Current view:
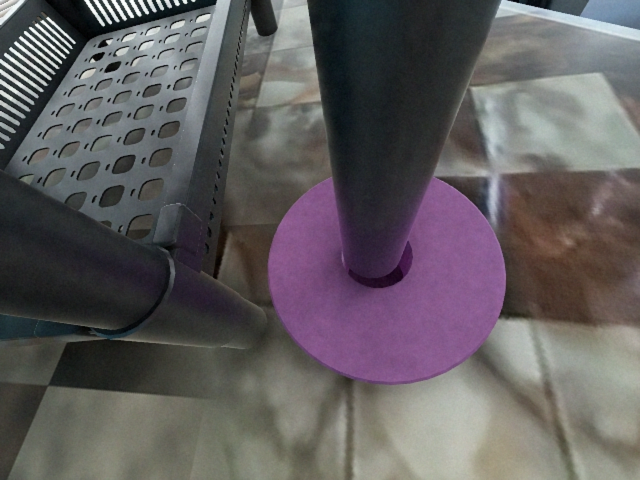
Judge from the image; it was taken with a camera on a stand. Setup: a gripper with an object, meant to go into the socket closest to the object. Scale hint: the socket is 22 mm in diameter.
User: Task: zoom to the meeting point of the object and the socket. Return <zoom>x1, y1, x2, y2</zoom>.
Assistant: <zoom>240, 70, 510, 340</zoom>
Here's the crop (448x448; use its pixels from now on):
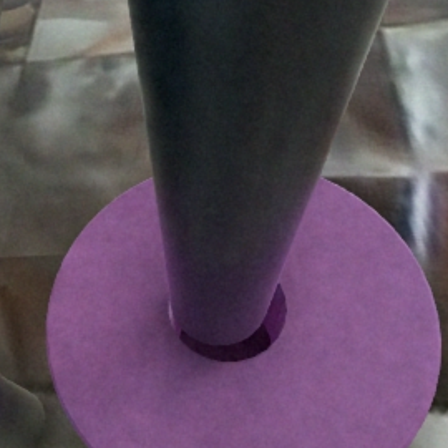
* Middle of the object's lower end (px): [217, 299]
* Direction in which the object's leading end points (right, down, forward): [0.13, 0.44, 0.89]
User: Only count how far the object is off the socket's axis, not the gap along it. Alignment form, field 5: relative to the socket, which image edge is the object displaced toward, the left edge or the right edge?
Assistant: Left edge
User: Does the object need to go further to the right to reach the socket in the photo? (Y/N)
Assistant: Y
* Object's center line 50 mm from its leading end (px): [245, 52]
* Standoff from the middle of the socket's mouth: 3 mm
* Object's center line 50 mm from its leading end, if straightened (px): [220, 54]
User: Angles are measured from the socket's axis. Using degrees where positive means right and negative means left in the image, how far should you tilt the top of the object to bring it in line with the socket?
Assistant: -2°
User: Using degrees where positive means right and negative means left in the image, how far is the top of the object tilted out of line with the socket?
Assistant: 2°
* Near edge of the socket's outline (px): [224, 362]
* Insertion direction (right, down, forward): [0.17, 0.44, 0.88]
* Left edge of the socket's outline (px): [168, 302]
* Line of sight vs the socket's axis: 23°
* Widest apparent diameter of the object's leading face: 97 px
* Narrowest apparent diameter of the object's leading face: 87 px
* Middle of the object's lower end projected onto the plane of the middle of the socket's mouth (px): [217, 306]
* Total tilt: 2°
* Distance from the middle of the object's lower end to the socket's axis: 2 mm
